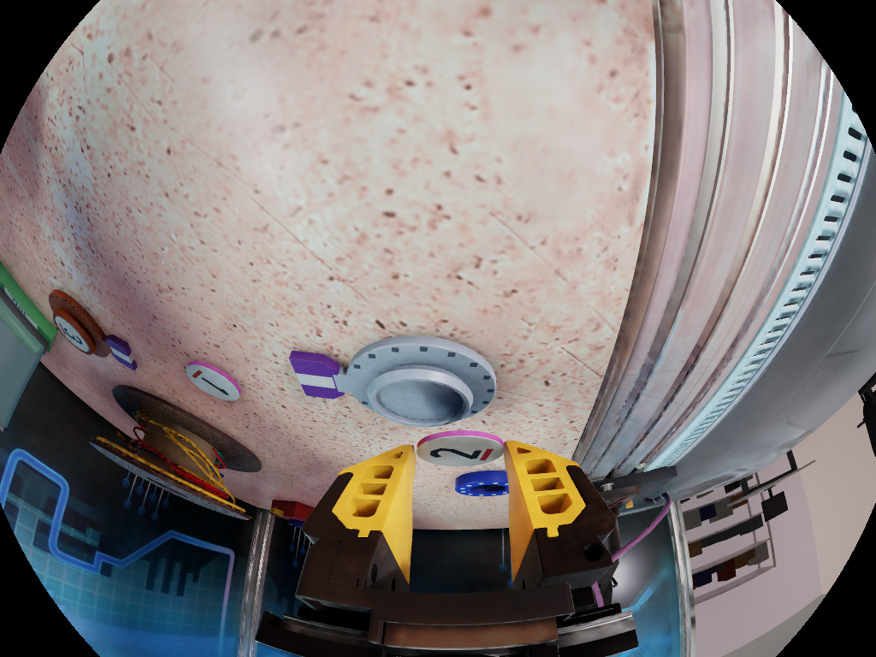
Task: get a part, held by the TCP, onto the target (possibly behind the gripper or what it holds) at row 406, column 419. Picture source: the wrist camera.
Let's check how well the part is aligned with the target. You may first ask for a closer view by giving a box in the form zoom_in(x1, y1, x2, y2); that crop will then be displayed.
zoom_in(270, 280, 560, 570)
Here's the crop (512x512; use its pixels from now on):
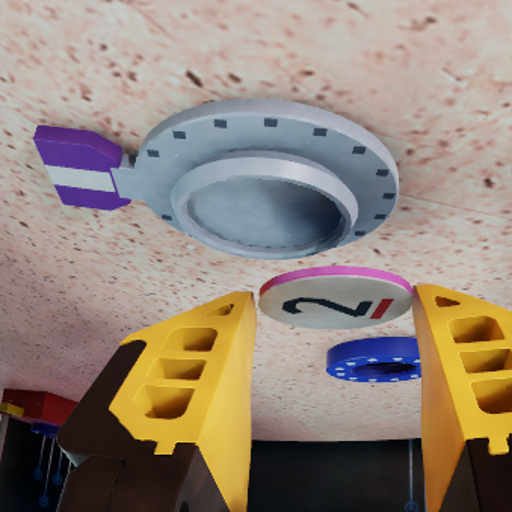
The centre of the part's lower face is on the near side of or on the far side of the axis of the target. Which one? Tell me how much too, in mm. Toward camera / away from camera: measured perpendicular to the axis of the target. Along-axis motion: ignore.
8.2 mm to the far side
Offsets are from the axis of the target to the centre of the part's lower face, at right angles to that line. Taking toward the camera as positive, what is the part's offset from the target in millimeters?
-8.2 mm
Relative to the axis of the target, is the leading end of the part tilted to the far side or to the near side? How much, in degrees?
0 degrees
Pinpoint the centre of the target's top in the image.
(263, 223)
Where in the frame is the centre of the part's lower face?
(335, 295)
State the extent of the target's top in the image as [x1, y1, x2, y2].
[173, 174, 353, 260]
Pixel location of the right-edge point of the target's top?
(353, 226)
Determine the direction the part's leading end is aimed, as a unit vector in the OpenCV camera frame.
[0.02, -0.74, 0.67]
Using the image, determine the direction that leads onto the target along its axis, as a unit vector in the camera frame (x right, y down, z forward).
[0.04, -0.74, 0.67]
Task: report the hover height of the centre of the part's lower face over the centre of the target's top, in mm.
16.5
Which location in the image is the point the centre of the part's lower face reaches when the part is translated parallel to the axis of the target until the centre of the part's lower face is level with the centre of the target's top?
(336, 240)
